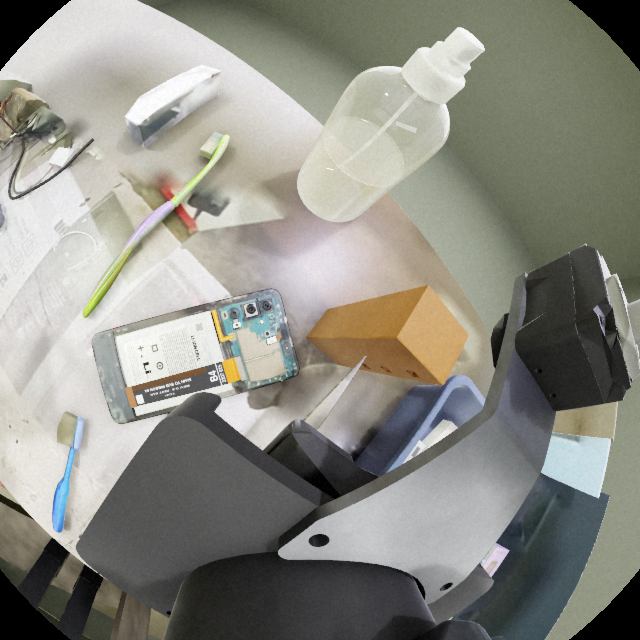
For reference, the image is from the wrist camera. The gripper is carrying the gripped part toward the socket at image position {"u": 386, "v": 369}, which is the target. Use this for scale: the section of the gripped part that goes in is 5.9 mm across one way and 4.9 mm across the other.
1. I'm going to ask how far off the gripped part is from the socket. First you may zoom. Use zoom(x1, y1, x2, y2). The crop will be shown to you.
zoom(310, 320, 420, 430)
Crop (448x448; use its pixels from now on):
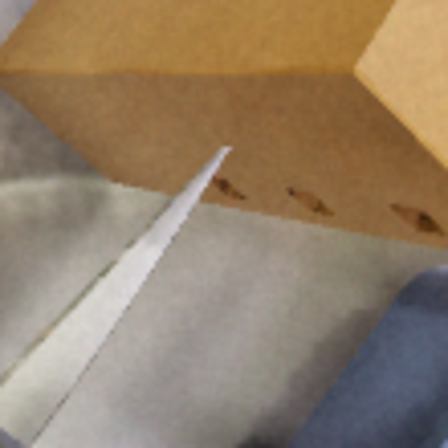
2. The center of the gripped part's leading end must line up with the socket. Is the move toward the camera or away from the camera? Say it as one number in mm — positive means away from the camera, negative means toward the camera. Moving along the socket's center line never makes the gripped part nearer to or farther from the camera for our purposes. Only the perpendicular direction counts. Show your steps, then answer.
Leading end at (226, 146), socket at (310, 202)
Gap along the axis ≈ 3.0 mm
Pushed straight in, it lands at (238, 129)
Its miss has a component of 20.4 px toward the camera
Scale that way ≈ 1.94 px/mm
Offset = 20.4 / 1.94 = 10.5 mm
So: 10.5
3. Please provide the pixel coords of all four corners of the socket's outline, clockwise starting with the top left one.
(283, 187), (310, 192), (337, 216), (309, 211)
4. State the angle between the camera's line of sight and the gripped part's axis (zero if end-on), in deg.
75
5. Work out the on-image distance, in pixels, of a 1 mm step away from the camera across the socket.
1.8
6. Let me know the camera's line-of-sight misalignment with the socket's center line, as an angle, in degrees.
75
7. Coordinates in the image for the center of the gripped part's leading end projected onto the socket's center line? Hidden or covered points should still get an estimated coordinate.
(299, 218)
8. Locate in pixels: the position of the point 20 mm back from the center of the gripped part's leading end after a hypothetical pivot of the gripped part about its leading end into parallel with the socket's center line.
(143, 265)
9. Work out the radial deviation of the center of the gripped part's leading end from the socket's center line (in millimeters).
17.8
